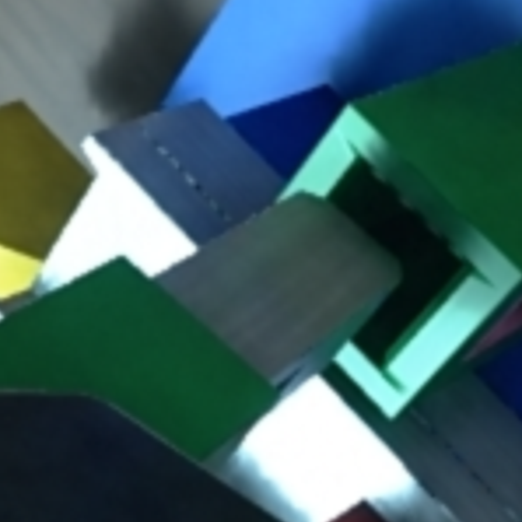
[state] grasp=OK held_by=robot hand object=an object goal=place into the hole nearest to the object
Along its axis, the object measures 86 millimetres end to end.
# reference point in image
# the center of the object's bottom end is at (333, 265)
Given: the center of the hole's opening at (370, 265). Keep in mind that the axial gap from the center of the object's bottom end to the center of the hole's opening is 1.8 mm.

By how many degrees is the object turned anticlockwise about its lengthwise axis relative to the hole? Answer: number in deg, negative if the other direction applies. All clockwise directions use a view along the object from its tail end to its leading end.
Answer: 1

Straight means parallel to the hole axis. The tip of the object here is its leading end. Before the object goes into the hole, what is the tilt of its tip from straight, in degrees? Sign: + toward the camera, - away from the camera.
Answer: -10°

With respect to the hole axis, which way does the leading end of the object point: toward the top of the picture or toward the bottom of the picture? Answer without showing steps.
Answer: Up

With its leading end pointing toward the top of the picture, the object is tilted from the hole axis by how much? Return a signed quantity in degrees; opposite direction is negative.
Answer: 4

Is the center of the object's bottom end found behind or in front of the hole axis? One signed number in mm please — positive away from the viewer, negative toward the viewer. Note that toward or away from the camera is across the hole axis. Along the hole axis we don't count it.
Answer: 3.0
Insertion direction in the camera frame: [0.69, -0.32, 0.65]
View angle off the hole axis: 34 degrees
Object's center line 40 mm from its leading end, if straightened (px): (98, 377)
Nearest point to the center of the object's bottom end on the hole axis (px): (361, 269)
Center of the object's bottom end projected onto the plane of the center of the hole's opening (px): (342, 261)
